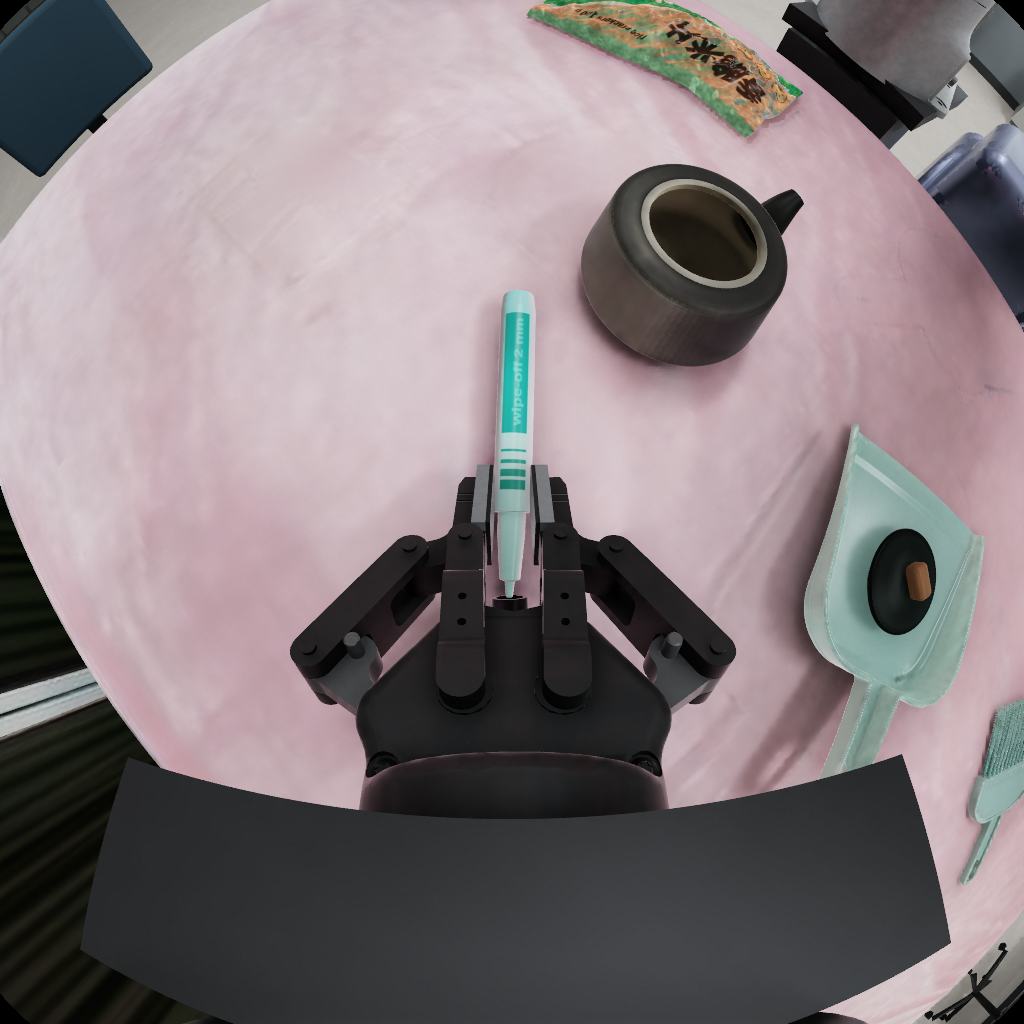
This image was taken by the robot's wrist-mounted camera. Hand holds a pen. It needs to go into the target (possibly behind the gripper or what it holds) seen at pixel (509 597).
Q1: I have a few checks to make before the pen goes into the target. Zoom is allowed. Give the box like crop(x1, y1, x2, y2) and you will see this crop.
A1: crop(460, 530, 560, 630)
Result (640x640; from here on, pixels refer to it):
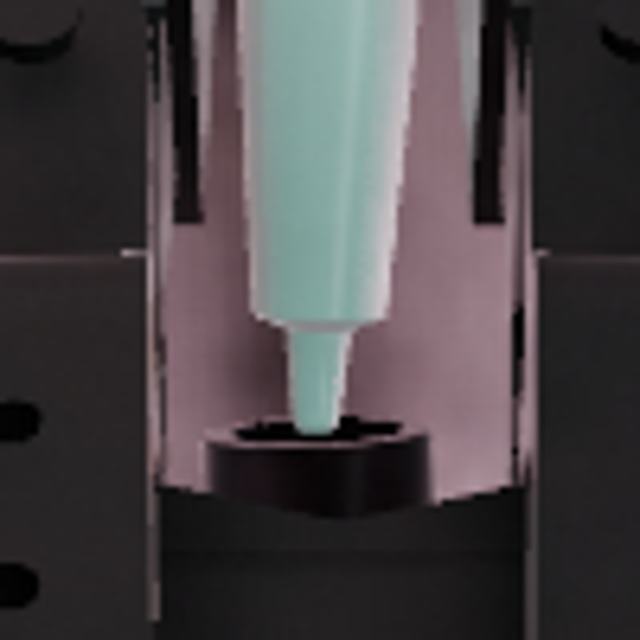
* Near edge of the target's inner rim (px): (317, 443)
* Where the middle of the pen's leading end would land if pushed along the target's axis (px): (315, 445)
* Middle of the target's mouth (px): (317, 431)
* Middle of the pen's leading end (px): (314, 432)

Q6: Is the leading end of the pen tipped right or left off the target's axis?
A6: Left

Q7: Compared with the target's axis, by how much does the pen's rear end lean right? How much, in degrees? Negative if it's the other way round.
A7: 4
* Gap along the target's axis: 1 mm

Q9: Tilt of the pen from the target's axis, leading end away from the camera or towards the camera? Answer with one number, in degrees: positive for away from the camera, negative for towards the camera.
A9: -1

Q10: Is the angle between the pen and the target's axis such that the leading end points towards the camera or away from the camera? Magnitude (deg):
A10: Towards, 1 degree
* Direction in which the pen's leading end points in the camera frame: [-0.03, 1.00, -0.05]

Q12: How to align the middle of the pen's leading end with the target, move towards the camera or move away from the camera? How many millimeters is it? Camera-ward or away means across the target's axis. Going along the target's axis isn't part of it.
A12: Hard to tell from this view: probably between 5 mm away and 19 mm away. A closer look or another angle would help.
